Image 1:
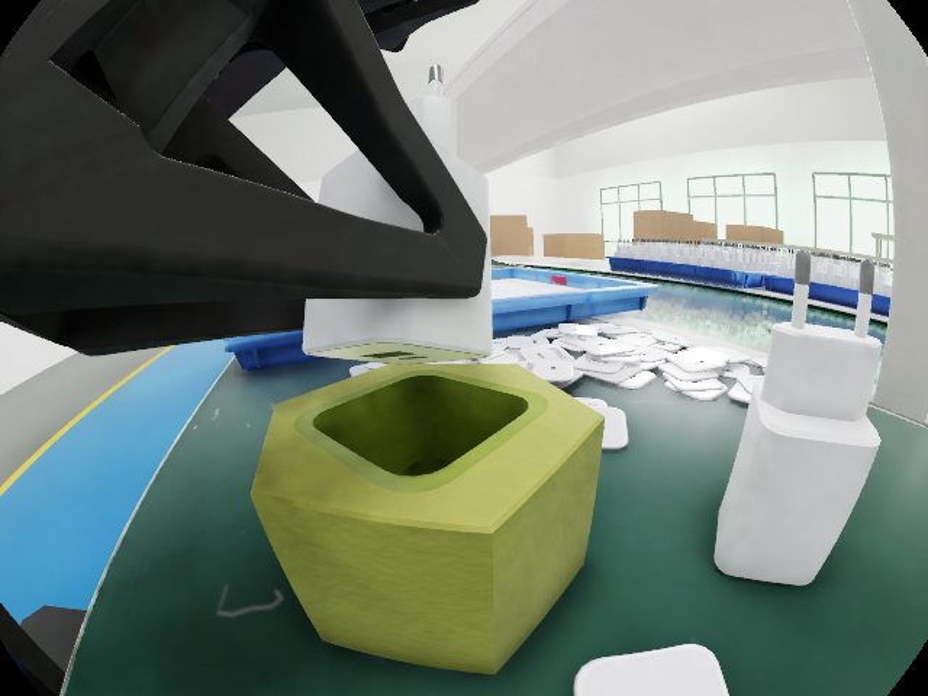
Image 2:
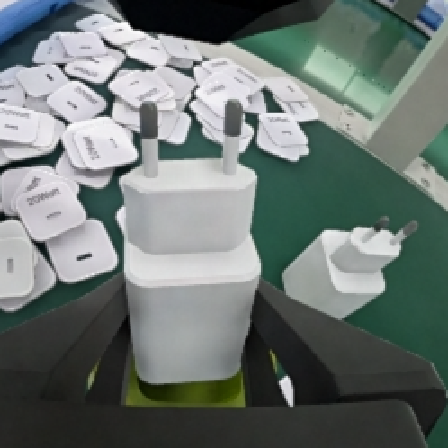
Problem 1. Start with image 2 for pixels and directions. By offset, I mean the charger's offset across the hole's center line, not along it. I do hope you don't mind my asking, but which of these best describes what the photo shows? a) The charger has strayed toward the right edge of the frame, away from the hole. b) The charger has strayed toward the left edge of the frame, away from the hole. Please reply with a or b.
b

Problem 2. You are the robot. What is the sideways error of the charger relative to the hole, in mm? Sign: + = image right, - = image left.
-5 mm

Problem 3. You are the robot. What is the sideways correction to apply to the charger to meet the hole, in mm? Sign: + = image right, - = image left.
+5 mm

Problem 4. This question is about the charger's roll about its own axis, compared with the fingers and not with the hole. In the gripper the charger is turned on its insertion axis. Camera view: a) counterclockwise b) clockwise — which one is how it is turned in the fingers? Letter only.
a

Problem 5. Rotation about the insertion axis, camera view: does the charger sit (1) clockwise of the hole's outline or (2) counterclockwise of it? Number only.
2

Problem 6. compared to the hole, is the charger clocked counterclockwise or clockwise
counterclockwise

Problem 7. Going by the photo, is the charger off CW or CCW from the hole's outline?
It's off 2° CCW.

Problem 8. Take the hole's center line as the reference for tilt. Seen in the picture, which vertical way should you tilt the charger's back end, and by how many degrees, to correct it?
Down, 20°

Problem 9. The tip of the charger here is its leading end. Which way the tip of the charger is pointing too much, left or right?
It points too much to the right.
